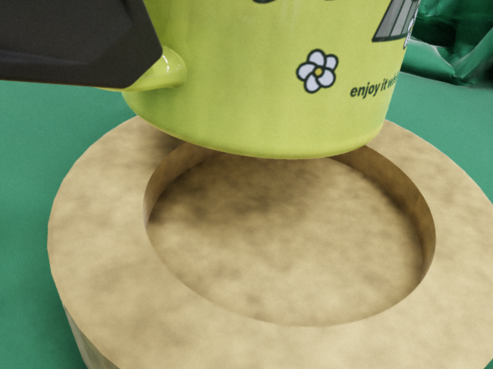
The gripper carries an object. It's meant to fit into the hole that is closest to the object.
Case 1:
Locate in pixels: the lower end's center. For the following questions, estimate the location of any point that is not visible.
(256, 101)

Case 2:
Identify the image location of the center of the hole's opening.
(293, 200)

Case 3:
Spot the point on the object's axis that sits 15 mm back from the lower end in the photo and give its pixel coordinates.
(261, 54)

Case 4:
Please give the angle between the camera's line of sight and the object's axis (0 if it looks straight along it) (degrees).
69

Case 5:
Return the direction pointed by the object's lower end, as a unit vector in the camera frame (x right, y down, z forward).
[-0.16, 0.81, 0.56]

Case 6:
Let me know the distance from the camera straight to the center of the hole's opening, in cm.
14.0 cm

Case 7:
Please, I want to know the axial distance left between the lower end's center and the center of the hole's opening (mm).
16.9

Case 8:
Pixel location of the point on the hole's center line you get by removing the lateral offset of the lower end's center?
(301, 157)

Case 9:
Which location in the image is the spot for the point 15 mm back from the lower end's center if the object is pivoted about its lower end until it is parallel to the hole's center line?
(260, 57)

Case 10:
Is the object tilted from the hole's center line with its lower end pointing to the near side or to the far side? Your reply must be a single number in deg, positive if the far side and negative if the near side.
-9

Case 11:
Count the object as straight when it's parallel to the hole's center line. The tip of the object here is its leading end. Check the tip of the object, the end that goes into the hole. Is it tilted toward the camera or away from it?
Toward the camera

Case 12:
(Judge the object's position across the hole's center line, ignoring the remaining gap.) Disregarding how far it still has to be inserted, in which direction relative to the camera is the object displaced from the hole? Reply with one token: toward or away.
away

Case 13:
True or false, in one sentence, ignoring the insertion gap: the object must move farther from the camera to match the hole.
False, it must not move farther from the camera.

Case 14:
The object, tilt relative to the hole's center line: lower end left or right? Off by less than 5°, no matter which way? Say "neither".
neither

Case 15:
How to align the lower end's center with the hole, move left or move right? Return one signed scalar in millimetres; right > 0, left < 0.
16.1
